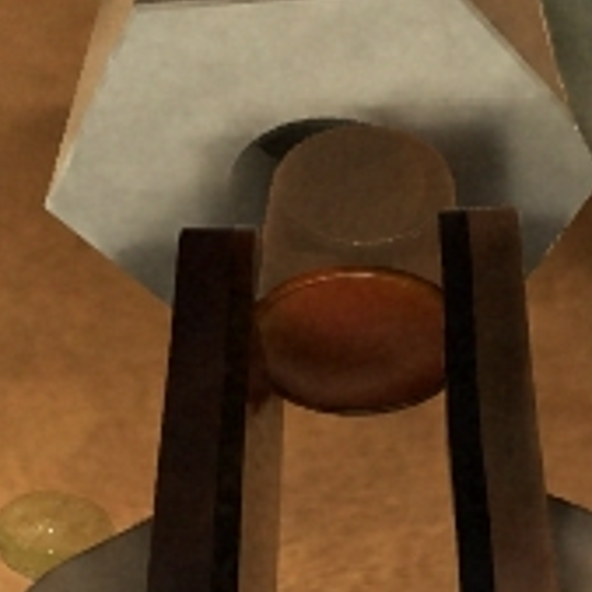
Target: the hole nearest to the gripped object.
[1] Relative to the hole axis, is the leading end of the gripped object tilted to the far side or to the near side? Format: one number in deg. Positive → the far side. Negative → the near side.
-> -1
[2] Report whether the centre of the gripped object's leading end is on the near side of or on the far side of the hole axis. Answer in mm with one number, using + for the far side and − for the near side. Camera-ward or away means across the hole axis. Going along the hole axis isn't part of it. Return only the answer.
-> -2
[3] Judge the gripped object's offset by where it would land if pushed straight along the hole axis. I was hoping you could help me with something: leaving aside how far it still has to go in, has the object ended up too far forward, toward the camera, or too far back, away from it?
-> forward
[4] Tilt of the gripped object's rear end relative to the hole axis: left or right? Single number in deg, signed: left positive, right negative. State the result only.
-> 1
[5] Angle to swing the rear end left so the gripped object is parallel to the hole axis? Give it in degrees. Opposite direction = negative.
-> -1
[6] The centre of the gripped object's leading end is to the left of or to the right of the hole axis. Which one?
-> right
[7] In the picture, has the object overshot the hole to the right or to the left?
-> It has overshot to the right.
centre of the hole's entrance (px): (326, 188)
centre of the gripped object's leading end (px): (362, 184)
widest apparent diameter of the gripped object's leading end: 182 px
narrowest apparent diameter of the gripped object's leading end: 125 px
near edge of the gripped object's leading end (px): (365, 118)
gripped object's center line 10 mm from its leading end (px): (360, 267)
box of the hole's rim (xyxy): [228, 117, 424, 254]
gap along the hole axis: 2 mm
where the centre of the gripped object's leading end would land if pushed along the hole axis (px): (362, 172)
